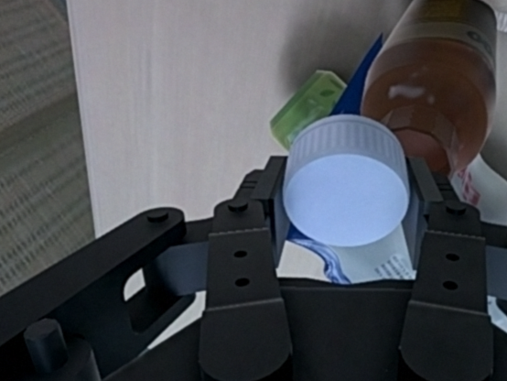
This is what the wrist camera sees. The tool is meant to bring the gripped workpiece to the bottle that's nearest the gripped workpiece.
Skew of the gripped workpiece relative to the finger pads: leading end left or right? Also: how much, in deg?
0°
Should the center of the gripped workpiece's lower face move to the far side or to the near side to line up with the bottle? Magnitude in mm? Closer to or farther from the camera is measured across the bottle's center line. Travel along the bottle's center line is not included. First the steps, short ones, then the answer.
Leading end at [346, 162], bottle at [408, 166]
Gap along the axis ≈ 16.9 mm
Pushed straight on, it lands at [358, 138]
Its miss has a component of 8.2 px to the near side
Scale that way ≈ 2.31 px/mm
Offset = 8.2 / 2.31 = 3.5 mm
Final answer: Far side, 3.5 mm
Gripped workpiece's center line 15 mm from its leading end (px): [345, 191]
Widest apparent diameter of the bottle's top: 91 px
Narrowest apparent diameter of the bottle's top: 74 px
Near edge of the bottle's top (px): [425, 129]
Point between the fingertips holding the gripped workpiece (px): [346, 189]
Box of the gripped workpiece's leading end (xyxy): [288, 112, 404, 205]
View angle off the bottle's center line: 34°
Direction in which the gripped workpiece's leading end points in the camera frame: [0.02, -0.64, 0.77]
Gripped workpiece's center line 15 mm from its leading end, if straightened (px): [333, 188]
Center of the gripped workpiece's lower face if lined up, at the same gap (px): [400, 193]
